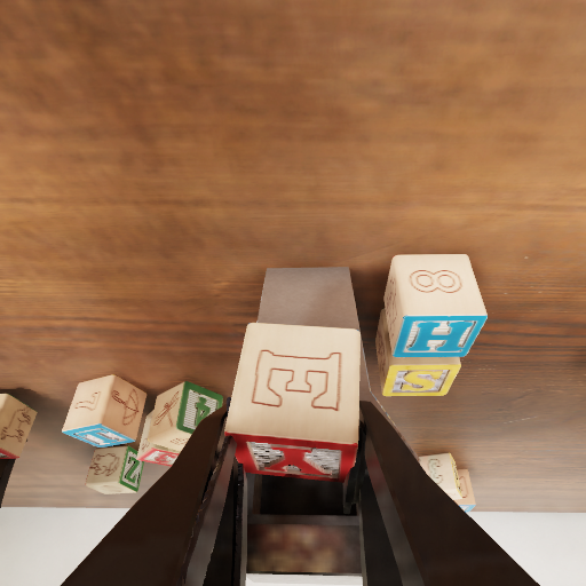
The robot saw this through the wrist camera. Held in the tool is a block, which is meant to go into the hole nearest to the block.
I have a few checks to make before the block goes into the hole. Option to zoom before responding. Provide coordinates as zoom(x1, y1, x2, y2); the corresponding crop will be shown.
zoom(220, 300, 450, 530)
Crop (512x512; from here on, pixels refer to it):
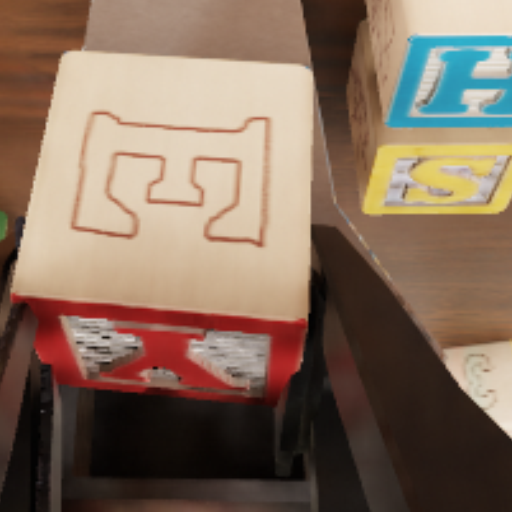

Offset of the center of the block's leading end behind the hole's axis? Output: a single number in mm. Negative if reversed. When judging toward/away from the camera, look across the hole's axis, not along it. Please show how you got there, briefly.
Leading end at [182, 278], hole at [193, 353]
Gap along the axis ≈ 10.0 mm
Pushed straight in, it lands at [185, 305]
Its miss has a component of 48.2 px away from the viewer
Scale that way ≈ 7.38 px/mm
Offset = 48.2 / 7.38 = 6.5 mm
So: 6.5

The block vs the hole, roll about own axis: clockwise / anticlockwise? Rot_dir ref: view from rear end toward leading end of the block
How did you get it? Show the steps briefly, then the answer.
Across its leading end, its midline runs from [71, 268] to [296, 288]
Matched to the hole, that would run from [70, 277] to [296, 278]
So it's rolled about 5° clockwise
So: Clockwise

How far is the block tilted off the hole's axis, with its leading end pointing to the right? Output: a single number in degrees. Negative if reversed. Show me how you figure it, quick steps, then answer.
Leading end at [182, 278]
20 mm back along its center line: [175, 210]
If it were straight, that would be at [176, 211]
The difference has a component of 1.1 px to the left
At about 8.76 px/mm, that's 1.1 / 8.76 = 0.1 mm
Its rear end leans asin(0.1 / 20) = 0° that way
So: 0

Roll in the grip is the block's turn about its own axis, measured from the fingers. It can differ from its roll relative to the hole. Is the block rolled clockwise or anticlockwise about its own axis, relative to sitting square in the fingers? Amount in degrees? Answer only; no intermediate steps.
Clockwise, 5°

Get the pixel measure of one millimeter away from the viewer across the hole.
7.6

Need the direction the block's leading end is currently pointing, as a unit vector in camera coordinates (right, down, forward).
[0.06, 0.62, 0.78]
